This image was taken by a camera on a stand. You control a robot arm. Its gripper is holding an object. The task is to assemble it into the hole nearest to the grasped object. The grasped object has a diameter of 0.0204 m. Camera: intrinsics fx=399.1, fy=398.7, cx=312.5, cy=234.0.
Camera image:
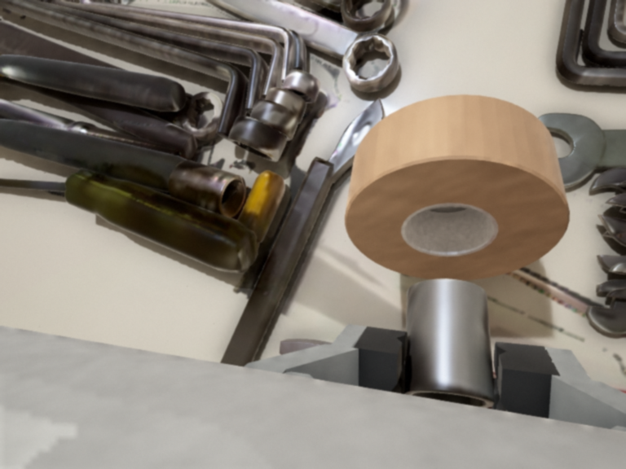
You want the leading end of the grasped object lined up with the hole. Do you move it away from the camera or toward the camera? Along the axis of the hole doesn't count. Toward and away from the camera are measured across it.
toward

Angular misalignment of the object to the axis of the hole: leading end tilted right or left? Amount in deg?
left, 0.7°

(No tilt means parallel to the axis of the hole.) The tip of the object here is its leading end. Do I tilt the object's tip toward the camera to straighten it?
No.

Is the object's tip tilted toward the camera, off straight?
Yes.

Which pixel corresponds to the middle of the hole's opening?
x=447, y=232

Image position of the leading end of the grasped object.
x=445, y=293

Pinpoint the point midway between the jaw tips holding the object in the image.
x=448, y=363

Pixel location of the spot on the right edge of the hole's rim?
x=495, y=231

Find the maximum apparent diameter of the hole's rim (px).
89 px

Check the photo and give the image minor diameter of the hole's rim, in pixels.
49 px

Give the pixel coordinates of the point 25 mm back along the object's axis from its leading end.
x=448, y=393

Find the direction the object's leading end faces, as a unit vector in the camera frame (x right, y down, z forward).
[0.13, -0.87, 0.47]

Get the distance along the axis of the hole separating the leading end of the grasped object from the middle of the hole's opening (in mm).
17 mm

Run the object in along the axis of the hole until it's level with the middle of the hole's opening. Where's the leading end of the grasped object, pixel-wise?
x=445, y=239

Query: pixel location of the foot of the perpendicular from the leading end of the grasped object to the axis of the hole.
x=448, y=286
